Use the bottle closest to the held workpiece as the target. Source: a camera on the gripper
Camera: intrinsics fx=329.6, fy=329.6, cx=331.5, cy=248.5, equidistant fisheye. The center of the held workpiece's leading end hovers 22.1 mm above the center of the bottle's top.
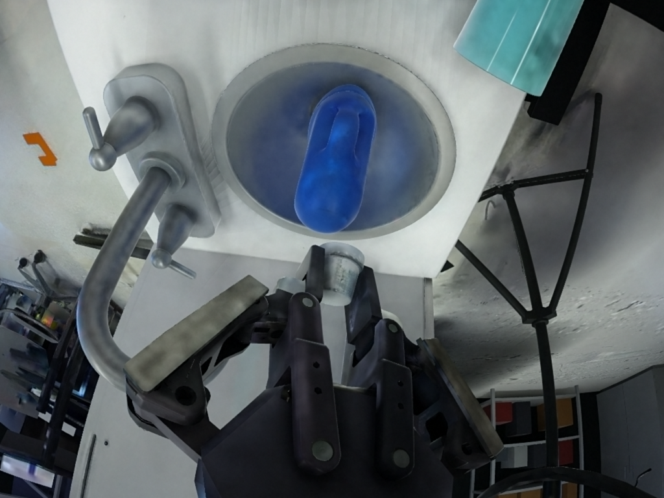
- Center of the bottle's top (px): [324, 220]
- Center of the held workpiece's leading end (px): [340, 255]
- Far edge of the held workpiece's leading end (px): [338, 267]
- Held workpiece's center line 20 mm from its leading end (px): [333, 290]
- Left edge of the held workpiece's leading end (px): [316, 250]
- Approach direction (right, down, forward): [0.12, -0.80, 0.59]
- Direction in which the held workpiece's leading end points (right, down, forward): [0.19, -0.83, 0.53]
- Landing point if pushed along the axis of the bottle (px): [344, 223]
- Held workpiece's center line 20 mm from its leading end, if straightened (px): [336, 289]
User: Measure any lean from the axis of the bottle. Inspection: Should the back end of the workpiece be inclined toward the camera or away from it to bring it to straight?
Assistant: The back end should be inclined 4° toward the camera.
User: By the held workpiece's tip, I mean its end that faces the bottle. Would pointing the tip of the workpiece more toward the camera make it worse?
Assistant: Yes
